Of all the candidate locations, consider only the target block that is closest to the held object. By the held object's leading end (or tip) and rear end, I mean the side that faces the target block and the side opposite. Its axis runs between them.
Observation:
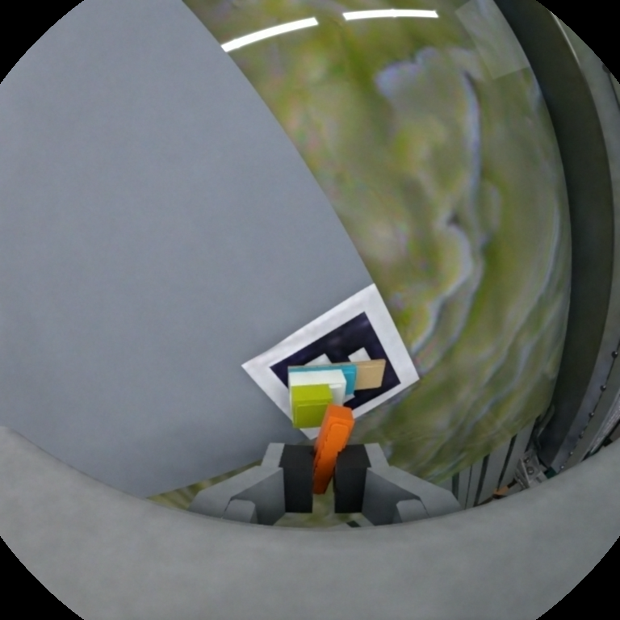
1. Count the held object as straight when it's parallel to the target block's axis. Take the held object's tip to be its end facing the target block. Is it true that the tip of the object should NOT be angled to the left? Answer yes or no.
no
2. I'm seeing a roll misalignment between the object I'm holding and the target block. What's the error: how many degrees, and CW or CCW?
14.3° CW
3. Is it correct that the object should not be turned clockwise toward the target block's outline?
Yes
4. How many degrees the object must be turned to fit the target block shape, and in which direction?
14.3° counterclockwise
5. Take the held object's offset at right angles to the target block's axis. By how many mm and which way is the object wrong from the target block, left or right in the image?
2.6 mm right
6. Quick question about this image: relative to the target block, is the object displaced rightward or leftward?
It's displaced rightward.
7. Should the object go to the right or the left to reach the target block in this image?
The left
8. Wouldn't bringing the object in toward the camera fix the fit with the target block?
No
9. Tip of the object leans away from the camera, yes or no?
Yes
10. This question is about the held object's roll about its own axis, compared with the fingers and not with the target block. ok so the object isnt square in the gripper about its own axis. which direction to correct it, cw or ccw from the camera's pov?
ccw
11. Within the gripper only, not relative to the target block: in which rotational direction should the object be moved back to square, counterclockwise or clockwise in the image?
Counterclockwise
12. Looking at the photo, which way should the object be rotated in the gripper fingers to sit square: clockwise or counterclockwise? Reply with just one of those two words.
counterclockwise
